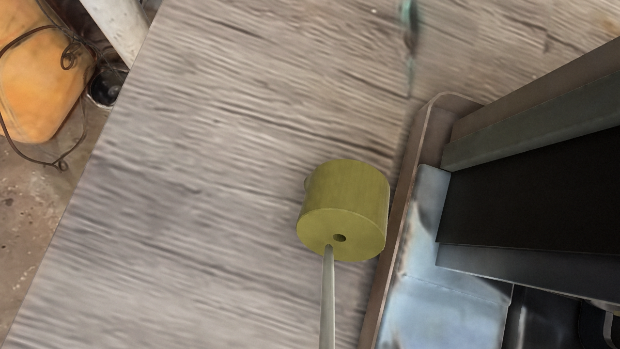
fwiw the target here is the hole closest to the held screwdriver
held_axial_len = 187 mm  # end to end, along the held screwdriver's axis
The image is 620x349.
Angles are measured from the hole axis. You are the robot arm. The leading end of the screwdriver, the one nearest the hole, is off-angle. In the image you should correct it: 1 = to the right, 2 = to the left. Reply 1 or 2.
1
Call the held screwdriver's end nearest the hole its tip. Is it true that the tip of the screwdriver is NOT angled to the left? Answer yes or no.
no
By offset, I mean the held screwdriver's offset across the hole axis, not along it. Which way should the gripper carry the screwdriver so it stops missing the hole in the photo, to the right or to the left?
It should carry it to the right.
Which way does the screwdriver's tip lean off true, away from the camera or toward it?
Away
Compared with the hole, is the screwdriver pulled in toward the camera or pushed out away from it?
Pushed out
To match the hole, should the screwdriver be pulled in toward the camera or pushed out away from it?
Pulled in
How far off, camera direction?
2.3 mm too far from the camera.
